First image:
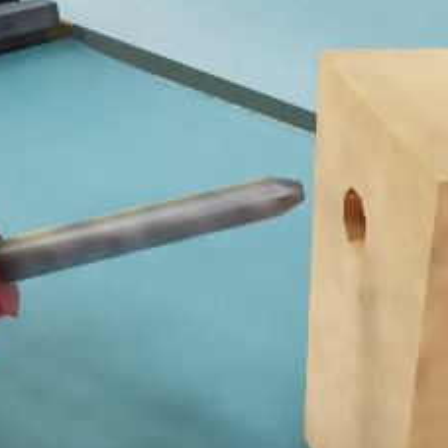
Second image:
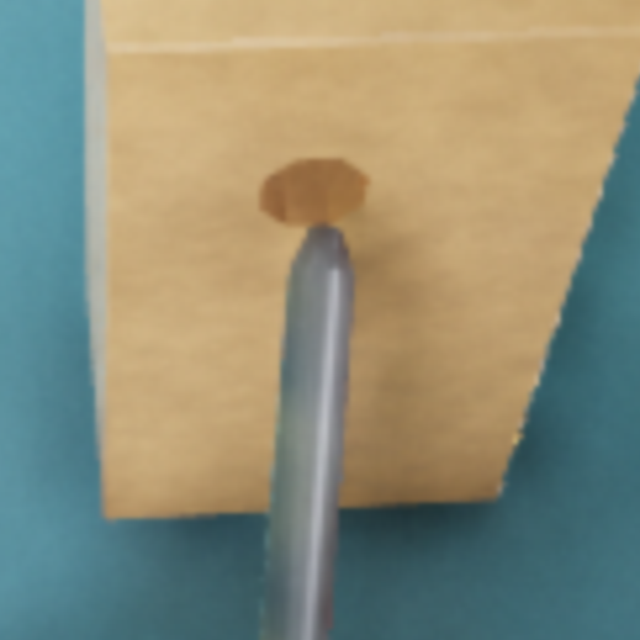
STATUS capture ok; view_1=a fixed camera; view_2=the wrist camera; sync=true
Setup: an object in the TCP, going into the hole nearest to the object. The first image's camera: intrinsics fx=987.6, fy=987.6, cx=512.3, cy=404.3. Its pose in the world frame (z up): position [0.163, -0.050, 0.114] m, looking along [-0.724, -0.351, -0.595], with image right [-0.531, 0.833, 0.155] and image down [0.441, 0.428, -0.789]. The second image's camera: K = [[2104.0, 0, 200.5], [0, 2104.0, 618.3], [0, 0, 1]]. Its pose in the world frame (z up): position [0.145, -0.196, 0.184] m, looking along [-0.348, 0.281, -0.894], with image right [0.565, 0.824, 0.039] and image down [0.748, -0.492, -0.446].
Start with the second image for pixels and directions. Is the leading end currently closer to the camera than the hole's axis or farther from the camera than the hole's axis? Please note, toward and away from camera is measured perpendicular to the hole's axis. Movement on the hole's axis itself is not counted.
Closer
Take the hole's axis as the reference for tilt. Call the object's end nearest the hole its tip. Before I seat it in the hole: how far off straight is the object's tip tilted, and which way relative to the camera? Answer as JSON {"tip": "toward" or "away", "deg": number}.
{"tip": "toward", "deg": 13}
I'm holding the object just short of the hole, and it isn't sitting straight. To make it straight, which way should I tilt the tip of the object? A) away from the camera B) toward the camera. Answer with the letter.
A
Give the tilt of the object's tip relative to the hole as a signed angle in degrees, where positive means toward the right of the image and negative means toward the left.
+11°
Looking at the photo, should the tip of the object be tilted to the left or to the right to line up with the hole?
To the left.
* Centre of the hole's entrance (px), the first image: (354, 220)
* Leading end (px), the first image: (303, 189)
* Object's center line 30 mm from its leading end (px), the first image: (64, 247)
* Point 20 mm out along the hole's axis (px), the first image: (203, 234)
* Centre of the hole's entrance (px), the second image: (313, 193)
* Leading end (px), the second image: (324, 228)
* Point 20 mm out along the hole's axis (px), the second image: (342, 408)
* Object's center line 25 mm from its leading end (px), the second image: (300, 551)
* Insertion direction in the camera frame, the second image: [-0.08, -0.89, 0.44]
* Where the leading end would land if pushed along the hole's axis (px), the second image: (314, 153)
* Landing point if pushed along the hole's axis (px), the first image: (355, 186)
